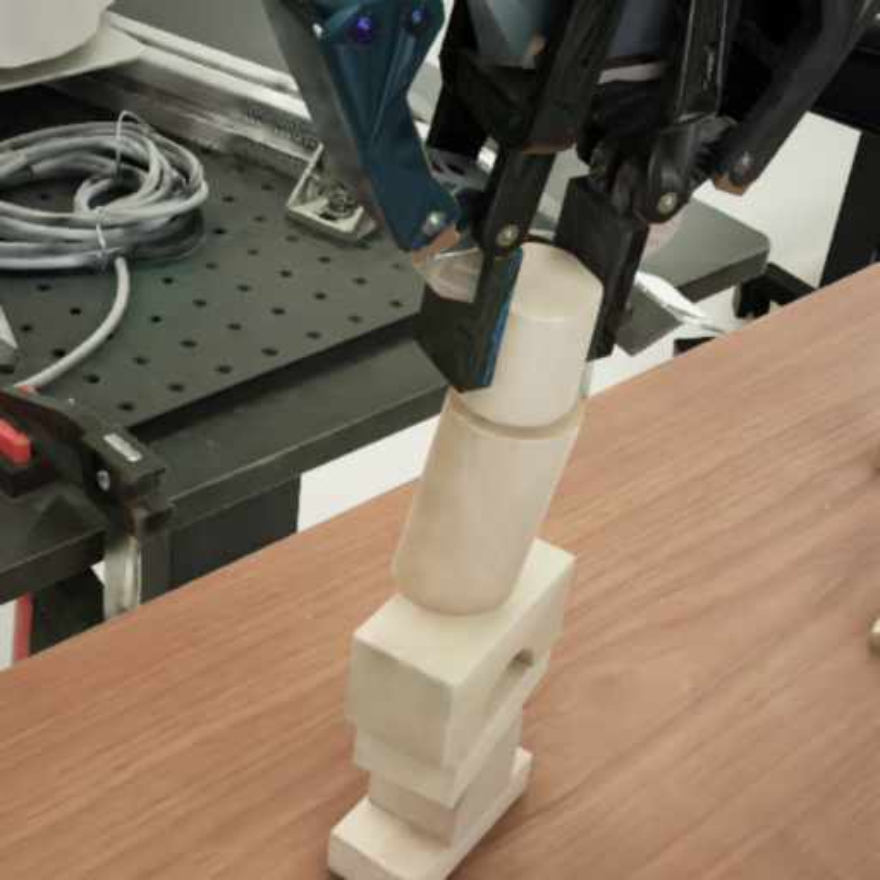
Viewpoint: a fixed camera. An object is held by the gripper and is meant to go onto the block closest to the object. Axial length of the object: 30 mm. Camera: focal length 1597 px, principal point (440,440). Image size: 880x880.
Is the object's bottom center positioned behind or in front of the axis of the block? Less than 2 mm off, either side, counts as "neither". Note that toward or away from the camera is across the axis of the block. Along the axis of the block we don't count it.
neither

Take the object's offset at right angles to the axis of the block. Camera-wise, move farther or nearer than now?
Nearer

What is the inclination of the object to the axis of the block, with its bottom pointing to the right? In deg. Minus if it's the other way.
-3.1

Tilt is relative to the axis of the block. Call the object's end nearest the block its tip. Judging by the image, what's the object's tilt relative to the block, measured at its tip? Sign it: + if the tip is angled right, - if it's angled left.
-3.1°

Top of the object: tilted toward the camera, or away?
Toward
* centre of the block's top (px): (516,400)
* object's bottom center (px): (512,386)
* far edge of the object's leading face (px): (519,349)
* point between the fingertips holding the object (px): (511,351)
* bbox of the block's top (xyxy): [447, 363, 584, 439]
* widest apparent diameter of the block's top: 138 px
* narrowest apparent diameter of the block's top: 74 px
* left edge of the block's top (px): (447,389)
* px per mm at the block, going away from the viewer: 2.4
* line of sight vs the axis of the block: 57.5 deg
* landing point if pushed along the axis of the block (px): (511,396)
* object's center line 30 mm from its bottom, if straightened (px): (531,270)
